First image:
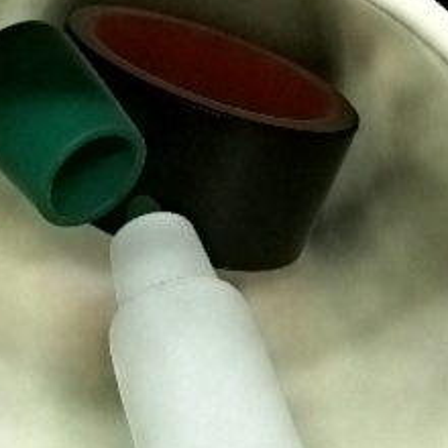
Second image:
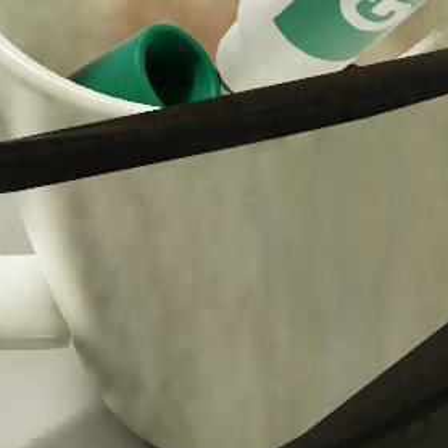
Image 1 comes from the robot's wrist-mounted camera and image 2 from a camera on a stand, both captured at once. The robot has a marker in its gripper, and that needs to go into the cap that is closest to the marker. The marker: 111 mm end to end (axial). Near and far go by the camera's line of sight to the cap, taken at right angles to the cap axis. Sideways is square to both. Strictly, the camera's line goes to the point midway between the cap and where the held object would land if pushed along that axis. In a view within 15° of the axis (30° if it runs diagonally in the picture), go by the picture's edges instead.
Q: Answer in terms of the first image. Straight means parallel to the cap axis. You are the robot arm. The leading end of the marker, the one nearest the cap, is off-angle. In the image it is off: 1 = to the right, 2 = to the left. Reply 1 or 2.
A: 1
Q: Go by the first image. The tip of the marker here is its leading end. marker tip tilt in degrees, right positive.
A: 15
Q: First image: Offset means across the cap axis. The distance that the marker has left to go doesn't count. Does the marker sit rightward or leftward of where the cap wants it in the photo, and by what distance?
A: Rightward, 3 mm
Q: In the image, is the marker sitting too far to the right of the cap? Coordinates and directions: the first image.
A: Yes
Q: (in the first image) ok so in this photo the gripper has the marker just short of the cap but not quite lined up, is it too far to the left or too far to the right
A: too far to the right
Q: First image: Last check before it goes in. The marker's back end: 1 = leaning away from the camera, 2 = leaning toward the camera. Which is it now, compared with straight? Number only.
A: 2
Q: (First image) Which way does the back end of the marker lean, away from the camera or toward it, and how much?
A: Toward the camera, 10 degrees.
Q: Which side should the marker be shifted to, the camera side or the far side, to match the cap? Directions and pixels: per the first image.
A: The camera side, 6 mm.
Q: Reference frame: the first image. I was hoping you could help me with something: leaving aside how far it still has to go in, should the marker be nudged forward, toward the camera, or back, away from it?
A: forward
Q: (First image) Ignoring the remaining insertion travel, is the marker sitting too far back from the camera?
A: Yes.
